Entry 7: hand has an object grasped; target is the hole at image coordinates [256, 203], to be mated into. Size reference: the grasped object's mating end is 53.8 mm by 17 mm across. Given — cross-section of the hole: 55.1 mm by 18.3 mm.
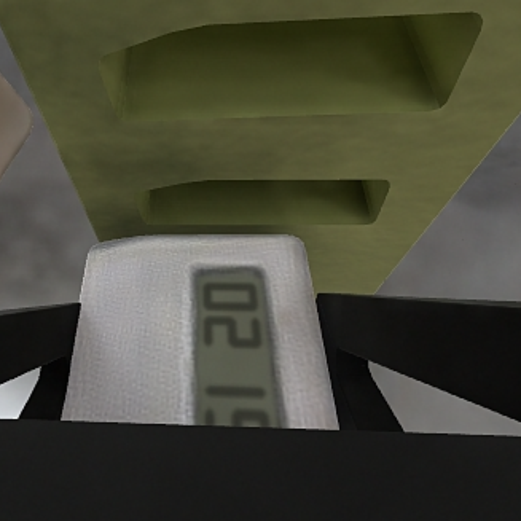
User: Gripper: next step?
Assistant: Swing the object's rear end 4 deg further from the camera, pivoting on its leading end. Shift the object 14.7 mm to the right and 14.9 mm nearer to the camera. Then slide it straight in.
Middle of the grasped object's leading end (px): (194, 249)
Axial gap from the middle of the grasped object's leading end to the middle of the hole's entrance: 3.5 mm
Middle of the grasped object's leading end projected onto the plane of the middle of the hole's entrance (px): (195, 237)
